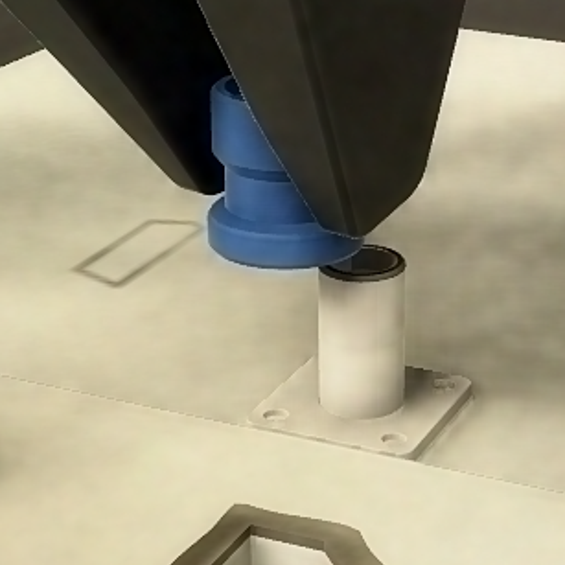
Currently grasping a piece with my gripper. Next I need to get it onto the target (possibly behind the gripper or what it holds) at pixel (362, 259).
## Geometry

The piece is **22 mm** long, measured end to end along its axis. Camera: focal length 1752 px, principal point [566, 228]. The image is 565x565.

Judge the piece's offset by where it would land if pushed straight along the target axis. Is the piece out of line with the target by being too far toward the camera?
Yes
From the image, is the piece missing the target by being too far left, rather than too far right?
Yes
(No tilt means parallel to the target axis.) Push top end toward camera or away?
toward
